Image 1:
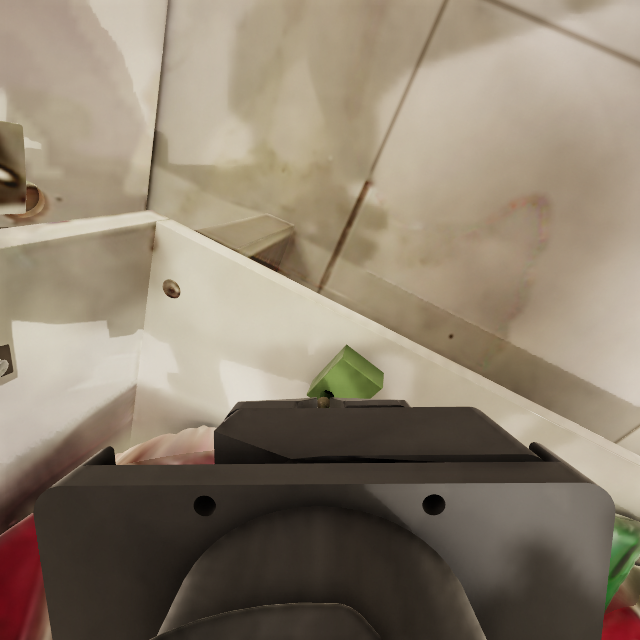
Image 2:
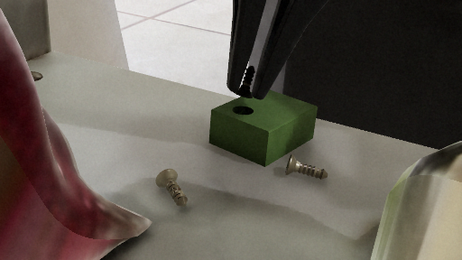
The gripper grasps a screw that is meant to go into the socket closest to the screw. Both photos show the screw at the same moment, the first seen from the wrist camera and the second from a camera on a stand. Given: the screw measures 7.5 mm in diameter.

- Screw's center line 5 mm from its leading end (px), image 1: (323, 407)
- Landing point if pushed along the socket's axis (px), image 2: (241, 110)
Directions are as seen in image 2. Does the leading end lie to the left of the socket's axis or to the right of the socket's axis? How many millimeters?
Left, 0.6 mm
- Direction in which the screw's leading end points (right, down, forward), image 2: [-0.29, 0.94, 0.18]
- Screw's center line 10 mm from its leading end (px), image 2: (250, 70)
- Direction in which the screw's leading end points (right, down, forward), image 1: [0.01, -0.17, 0.99]
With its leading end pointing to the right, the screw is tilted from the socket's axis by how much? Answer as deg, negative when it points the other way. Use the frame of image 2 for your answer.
-12
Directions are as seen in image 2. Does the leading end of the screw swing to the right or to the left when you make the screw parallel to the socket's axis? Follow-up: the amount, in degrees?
Right, 12°
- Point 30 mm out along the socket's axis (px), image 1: (313, 437)
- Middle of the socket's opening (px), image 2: (242, 110)
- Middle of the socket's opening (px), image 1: (326, 396)
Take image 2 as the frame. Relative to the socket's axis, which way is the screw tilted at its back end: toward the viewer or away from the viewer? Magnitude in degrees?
Away, 15°
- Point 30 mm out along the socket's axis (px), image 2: (249, 35)
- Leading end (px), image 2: (242, 95)
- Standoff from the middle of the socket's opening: 6.0 mm
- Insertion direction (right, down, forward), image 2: [-0.07, 0.90, 0.43]
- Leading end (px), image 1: (323, 403)
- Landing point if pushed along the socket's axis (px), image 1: (326, 396)
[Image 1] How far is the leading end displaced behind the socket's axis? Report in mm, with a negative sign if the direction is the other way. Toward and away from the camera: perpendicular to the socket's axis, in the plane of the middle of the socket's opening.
0.0
